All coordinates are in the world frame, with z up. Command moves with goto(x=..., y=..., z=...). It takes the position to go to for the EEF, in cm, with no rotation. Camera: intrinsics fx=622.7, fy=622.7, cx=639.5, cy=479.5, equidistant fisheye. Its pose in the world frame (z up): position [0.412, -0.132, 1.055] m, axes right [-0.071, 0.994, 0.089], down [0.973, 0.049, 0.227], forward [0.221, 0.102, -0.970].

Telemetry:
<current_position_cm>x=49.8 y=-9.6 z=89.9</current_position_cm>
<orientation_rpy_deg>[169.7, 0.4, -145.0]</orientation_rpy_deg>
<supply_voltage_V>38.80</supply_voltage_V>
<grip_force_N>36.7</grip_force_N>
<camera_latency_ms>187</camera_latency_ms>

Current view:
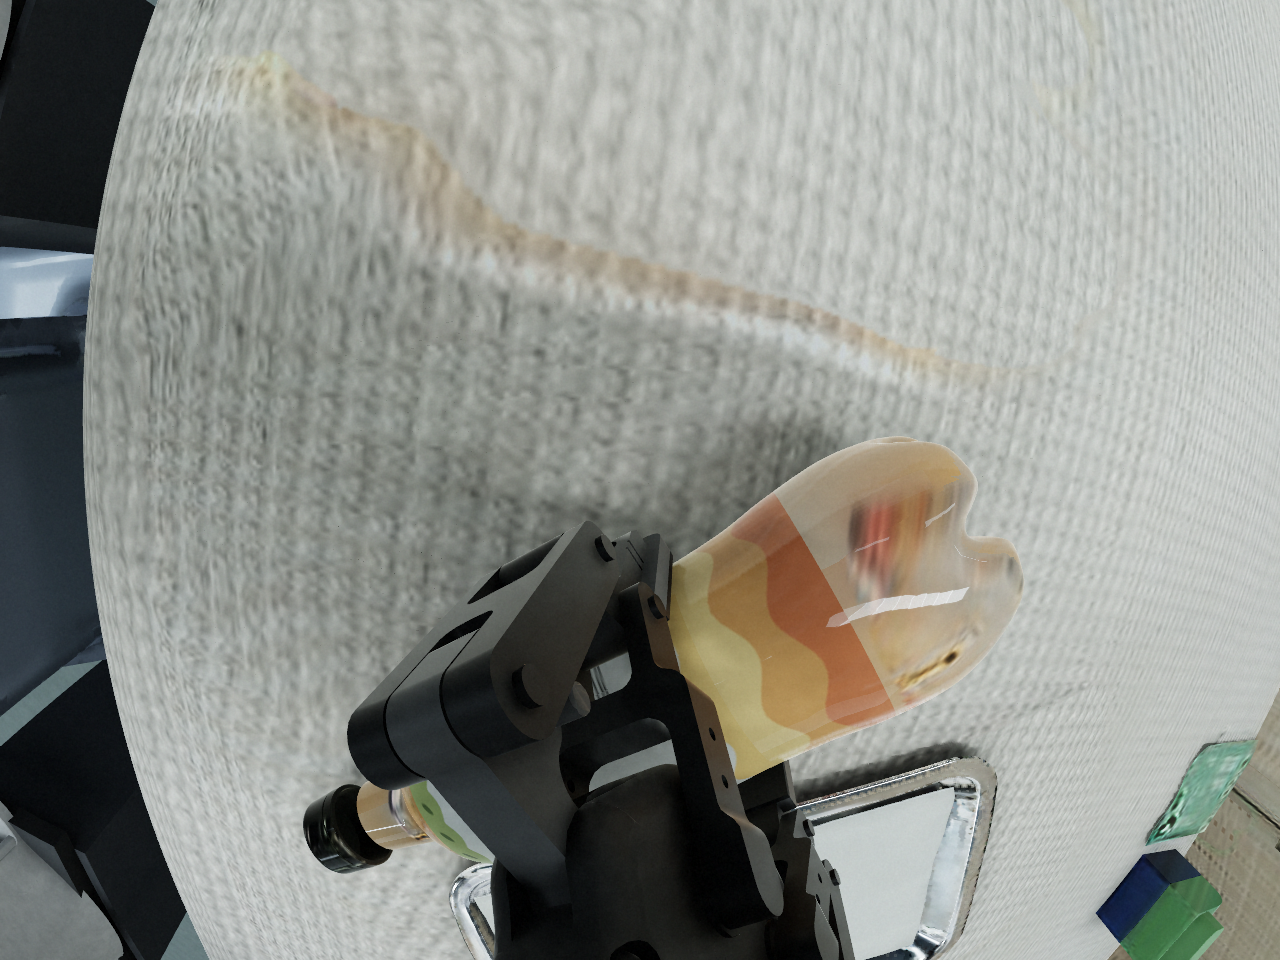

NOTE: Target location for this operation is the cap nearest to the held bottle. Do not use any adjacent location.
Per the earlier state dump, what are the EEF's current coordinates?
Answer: x=49.8 y=-9.6 z=89.9
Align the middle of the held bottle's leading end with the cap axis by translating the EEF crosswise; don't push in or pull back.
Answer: goto(x=49.9, y=-9.5, z=89.7)
